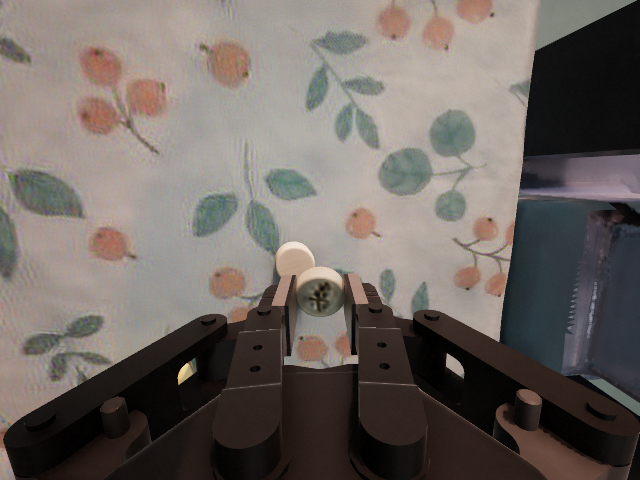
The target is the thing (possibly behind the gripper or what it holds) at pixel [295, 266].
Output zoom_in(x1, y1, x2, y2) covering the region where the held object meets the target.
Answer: zoom_in(240, 220, 380, 360)
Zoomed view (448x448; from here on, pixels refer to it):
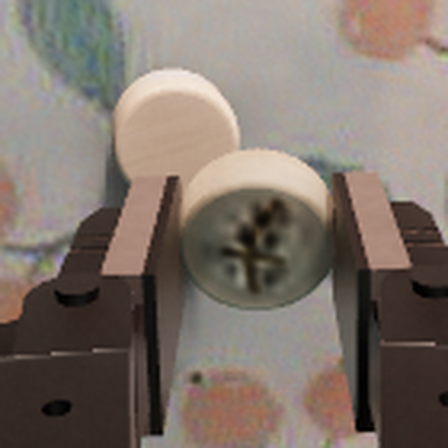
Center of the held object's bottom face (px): (257, 212)
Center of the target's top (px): (176, 147)
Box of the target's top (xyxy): [113, 86, 237, 205]
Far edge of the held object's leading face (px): (269, 274)
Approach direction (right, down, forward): [-0.10, -0.20, 0.97]
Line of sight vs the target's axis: 16°
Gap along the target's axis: 37.8 mm
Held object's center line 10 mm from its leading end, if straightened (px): (263, 235)
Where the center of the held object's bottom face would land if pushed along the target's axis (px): (238, 145)
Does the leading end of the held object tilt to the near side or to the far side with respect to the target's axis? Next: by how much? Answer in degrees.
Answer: Near side, 12°
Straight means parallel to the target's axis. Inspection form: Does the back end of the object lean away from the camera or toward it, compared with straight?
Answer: The back end leans 12° away from the camera.
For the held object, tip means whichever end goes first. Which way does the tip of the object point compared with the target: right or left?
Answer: Right
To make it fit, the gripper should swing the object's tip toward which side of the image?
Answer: Left
